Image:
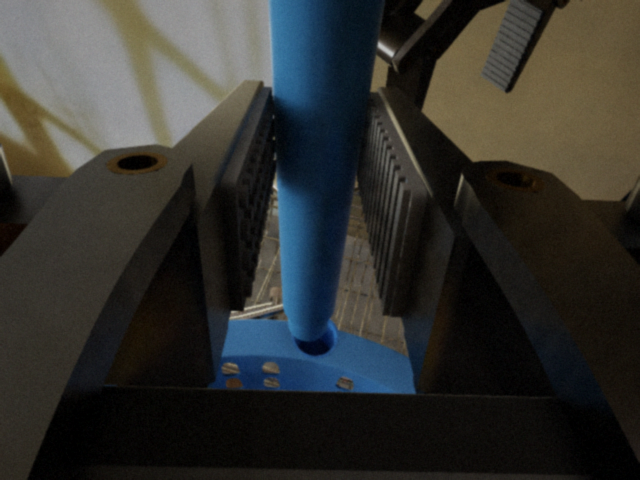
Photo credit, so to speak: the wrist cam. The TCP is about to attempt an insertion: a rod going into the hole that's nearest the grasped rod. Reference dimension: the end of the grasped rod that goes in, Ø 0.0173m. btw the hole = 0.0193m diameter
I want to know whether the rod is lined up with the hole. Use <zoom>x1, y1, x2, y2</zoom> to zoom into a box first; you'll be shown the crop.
<zoom>250, 230, 420, 400</zoom>
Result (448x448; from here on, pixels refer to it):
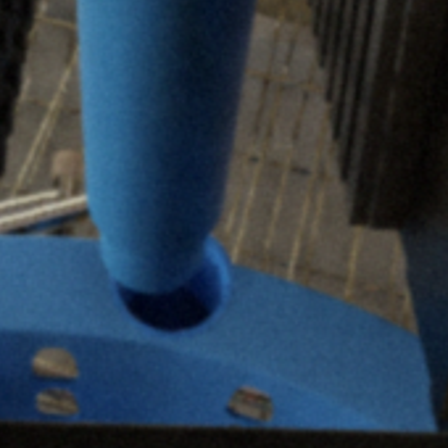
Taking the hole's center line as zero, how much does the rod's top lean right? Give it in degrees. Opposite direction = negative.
-1
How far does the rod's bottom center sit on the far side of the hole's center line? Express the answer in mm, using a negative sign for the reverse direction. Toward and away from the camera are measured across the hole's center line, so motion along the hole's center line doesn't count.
-1.9
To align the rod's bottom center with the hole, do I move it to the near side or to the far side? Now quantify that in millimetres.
1.9 mm to the far side
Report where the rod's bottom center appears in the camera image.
(152, 247)
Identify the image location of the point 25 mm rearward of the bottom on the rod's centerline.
(156, 172)
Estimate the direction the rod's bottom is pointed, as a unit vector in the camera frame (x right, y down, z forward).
[-0.05, 0.60, 0.80]
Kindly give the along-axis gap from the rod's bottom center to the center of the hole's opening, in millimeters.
16.2
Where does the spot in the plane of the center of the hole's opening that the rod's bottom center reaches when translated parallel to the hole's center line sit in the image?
(149, 285)
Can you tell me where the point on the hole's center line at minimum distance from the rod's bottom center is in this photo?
(176, 238)
